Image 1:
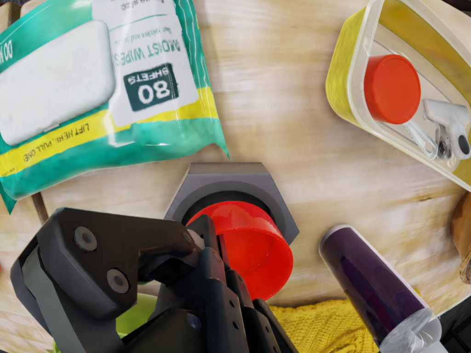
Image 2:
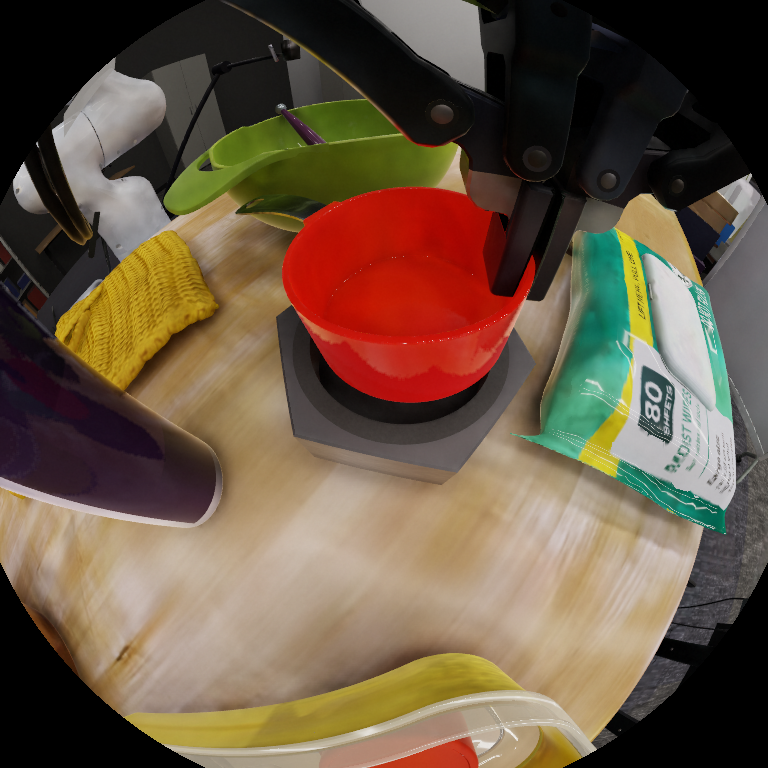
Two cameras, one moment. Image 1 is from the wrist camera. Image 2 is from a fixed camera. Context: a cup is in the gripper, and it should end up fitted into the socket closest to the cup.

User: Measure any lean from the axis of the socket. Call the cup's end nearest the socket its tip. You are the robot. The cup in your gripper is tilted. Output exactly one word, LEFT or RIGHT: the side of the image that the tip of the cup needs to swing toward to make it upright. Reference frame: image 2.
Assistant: LEFT
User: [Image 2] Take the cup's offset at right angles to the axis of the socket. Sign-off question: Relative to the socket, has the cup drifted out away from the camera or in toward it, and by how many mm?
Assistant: In toward the camera, 1.6 mm
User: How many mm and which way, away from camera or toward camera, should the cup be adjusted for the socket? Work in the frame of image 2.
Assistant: 1.6 mm away from the camera.
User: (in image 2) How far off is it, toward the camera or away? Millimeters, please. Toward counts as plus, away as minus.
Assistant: +1.6 mm
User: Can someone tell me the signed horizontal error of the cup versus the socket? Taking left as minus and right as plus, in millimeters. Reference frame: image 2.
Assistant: +3.0 mm
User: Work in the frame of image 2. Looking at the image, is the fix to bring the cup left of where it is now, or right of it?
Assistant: The fix is to bring it left.
